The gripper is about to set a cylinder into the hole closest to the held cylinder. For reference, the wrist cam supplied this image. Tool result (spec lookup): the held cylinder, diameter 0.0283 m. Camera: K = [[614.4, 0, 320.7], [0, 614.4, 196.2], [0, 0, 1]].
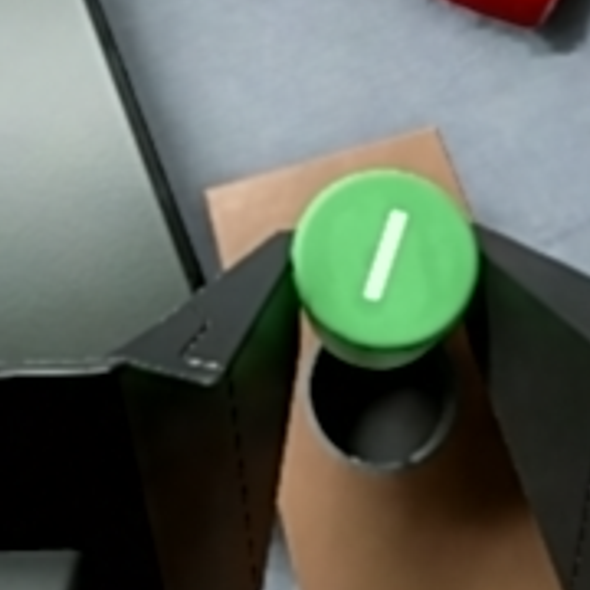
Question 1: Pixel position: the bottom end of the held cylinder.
(376,293)

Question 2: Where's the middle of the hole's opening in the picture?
(382,387)

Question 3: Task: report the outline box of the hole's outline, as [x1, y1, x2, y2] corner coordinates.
[308, 313, 456, 467]

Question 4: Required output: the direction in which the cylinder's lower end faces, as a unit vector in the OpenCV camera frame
[0.03, 0.36, 0.93]

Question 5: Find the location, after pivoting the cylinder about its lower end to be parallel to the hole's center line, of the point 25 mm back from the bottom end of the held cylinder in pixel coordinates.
(384,257)

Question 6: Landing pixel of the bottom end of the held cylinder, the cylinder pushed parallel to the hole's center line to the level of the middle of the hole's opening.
(374,303)

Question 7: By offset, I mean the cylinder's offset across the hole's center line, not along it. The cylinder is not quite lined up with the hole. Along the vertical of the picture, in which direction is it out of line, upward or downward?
Upward

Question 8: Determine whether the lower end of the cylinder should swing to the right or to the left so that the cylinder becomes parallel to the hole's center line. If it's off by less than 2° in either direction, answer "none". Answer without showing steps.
none

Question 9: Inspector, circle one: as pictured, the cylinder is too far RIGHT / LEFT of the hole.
Left

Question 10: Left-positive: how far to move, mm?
-1.1 mm
